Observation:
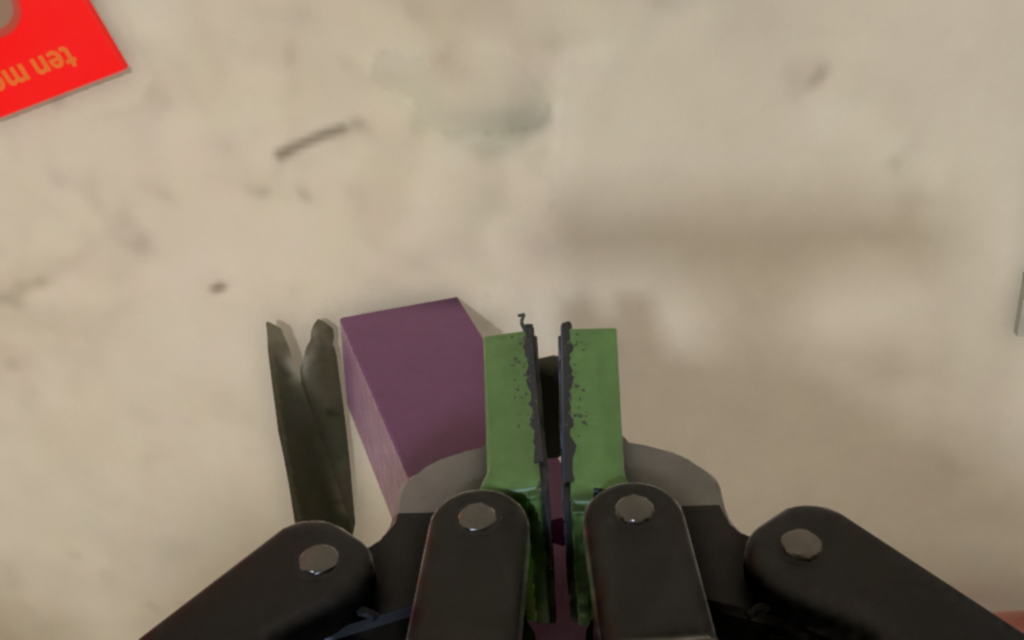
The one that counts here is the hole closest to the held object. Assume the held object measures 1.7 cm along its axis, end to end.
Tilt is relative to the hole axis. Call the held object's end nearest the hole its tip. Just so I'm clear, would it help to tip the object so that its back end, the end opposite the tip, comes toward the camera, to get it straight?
Yes
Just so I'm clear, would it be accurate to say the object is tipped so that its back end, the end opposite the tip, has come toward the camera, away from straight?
No
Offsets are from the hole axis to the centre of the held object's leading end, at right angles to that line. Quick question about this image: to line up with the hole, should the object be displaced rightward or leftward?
It should be displaced rightward.
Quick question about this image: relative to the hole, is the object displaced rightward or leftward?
It's displaced leftward.
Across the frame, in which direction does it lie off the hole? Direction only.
left
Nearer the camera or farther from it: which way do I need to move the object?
Nearer the camera.
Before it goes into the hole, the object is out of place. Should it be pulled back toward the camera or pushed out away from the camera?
Pulled back
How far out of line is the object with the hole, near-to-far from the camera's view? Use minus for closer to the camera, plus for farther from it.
+1.7 mm
